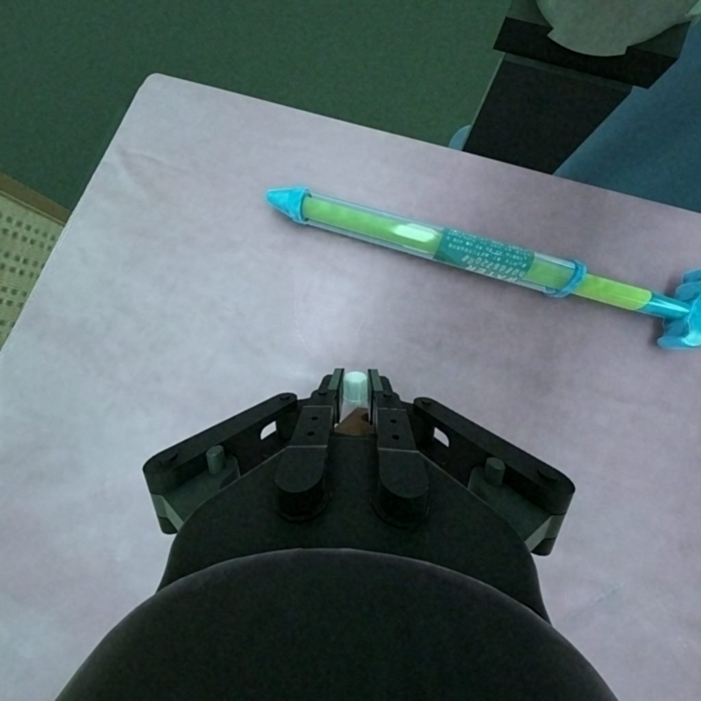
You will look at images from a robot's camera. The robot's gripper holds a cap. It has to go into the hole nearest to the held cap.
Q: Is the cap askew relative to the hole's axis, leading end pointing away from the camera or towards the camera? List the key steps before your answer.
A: If it were straight, the cap would be seen about 71° from end-on
It's seen about 56° from end-on
Its rear end leans 71 - 56 = 15° towards the camera, so its leading end points away from the camera
So: away
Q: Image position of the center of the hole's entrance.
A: (373, 417)
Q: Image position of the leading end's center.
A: (355, 397)
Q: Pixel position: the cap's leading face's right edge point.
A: (368, 397)
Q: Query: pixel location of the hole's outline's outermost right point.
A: (386, 416)
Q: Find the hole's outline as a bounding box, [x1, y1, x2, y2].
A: [361, 411, 386, 422]
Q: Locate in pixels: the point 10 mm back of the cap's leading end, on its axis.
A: (355, 385)
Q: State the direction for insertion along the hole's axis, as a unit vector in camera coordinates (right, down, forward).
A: [0.05, 0.99, 0.11]
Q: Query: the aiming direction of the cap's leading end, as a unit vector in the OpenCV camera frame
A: [0.03, 0.93, 0.36]
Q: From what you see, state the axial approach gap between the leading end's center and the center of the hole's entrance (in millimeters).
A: 15.8
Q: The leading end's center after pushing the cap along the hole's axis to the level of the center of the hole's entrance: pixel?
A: (356, 419)
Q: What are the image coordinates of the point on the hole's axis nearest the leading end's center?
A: (373, 395)
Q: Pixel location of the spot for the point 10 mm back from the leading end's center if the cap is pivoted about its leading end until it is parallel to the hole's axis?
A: (355, 383)
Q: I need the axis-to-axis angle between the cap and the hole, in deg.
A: 15
